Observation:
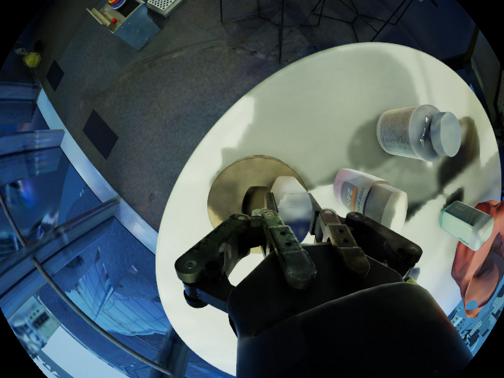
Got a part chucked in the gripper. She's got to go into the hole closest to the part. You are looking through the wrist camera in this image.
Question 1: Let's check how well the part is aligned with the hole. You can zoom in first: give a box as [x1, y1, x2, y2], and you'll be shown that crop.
[200, 110, 360, 270]
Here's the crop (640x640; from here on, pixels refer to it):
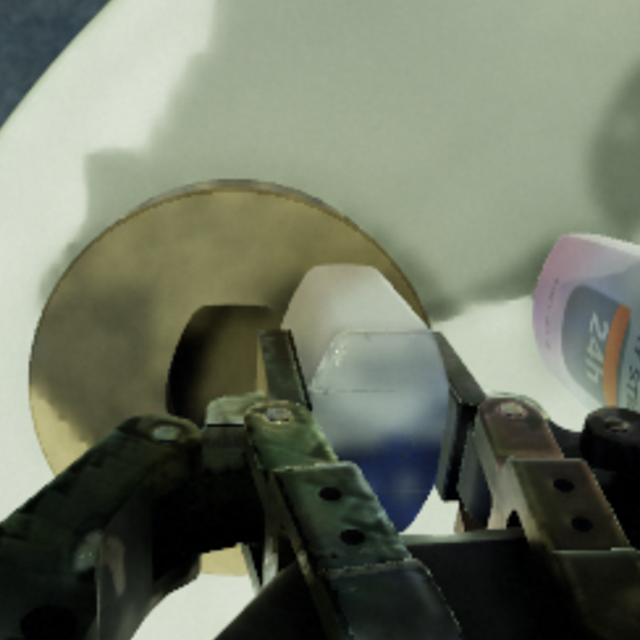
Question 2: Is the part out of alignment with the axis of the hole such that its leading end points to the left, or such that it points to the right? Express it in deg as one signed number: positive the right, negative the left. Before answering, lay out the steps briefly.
Leading end at (337, 356)
30 mm back along its center line: (362, 415)
If it were straight, that would be at (355, 401)
The difference has a component of 5.1 px to the right
At about 4.94 px/mm, that's 5.1 / 4.94 = 1.0 mm
Its rear end leans asin(1.0 / 30) = 2° that way, so its leading end points to the left
Final answer: -2
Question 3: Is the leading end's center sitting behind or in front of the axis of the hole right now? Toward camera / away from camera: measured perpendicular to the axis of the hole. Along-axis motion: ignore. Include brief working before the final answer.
Leading end at (337, 356), hole at (233, 400)
Gap along the axis ≈ 5.0 mm
Pushed straight in, it lands at (334, 349)
Its miss has a component of 31.9 px toward the viewer
Scale that way ≈ 3.87 px/mm
Offset = 31.9 / 3.87 = 8.2 mm
Final answer: In front
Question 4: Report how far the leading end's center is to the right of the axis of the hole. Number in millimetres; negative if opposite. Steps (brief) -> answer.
Leading end at (337, 356), hole at (233, 400)
Gap along the axis ≈ 5.0 mm
Pushed straight in, it lands at (334, 349)
Its miss has a component of 108.9 px to the right
Scale that way ≈ 4.09 px/mm
Offset = 108.9 / 4.09 = 26.6 mm
Final answer: 26.6
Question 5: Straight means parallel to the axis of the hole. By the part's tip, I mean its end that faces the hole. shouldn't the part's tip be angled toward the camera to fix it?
no
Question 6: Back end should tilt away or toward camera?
toward
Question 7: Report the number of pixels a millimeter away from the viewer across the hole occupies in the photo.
3.8
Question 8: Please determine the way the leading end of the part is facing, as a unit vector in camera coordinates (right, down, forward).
[-0.02, -0.35, 0.94]
